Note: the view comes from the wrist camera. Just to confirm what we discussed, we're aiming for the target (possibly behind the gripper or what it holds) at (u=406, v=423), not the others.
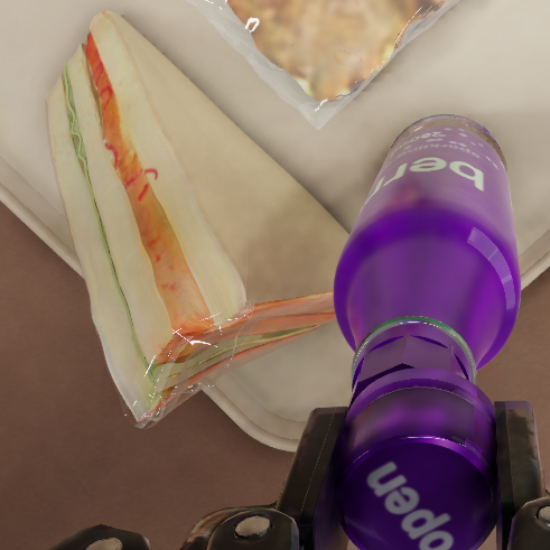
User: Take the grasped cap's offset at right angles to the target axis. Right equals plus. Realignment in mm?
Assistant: -3.4 mm
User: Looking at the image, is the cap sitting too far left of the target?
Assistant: No
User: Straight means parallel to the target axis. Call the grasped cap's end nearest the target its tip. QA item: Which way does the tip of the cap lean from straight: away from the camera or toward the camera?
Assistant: The tip leans 6° toward the camera.
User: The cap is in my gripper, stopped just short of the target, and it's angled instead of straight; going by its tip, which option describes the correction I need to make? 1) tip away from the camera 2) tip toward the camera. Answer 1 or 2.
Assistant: 1
